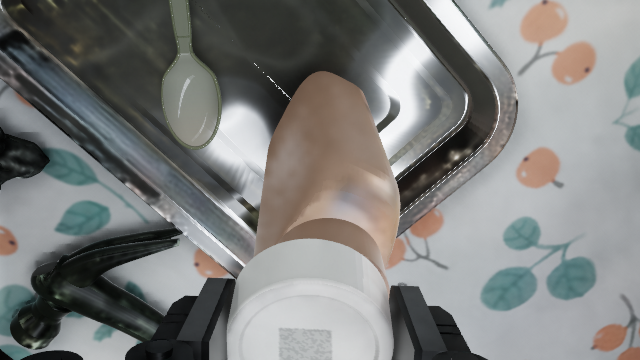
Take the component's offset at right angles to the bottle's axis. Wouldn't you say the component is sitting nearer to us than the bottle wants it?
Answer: Yes
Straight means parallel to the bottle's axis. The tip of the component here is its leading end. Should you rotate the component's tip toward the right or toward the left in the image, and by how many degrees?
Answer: Toward the left, 2°
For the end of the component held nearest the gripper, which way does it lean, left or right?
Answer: left
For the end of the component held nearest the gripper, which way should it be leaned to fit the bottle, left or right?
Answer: right
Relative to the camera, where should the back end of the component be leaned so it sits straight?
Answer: Toward the camera
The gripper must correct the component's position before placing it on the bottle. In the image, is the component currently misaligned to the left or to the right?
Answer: To the left
